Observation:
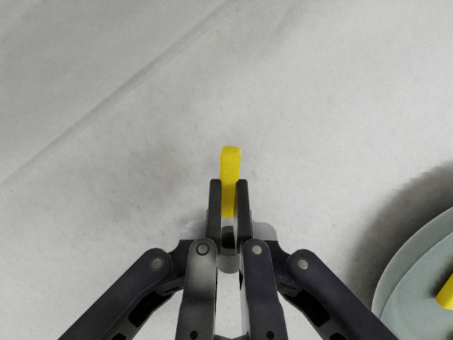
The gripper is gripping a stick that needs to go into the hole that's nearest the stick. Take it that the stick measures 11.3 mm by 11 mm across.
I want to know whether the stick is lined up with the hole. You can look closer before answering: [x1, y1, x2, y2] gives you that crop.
[180, 160, 290, 270]
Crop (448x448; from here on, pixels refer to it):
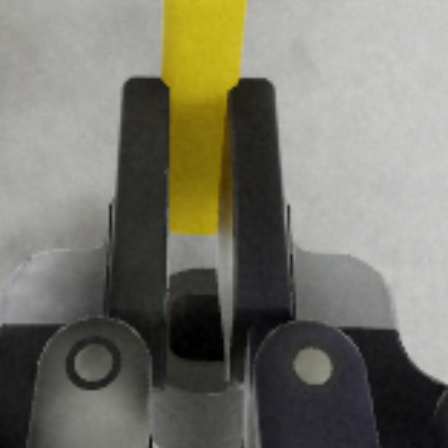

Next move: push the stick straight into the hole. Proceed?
Not yet. Move the stick 2.8 mm right and 3.4 mm to the near side. Then guide it straight in.

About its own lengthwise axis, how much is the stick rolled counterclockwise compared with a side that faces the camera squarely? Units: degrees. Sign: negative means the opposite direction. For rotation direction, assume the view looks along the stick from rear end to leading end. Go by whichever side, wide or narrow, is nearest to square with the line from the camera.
-1

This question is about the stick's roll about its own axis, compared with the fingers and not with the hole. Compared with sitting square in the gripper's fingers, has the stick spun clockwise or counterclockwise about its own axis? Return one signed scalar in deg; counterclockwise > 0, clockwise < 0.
-4
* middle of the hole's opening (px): (205, 326)
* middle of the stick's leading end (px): (192, 213)
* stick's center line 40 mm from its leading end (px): (202, 33)
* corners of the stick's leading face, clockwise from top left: (164, 187), (224, 191), (221, 242), (159, 237)
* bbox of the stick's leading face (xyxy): [159, 187, 224, 242]
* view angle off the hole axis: 31°
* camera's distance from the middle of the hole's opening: 17.5 cm
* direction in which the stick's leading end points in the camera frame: [-0.03, 0.74, 0.67]
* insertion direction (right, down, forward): [-0.01, 0.75, 0.66]
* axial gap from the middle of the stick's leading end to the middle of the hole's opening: 28.6 mm
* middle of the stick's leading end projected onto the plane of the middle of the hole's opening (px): (190, 309)
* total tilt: 1°
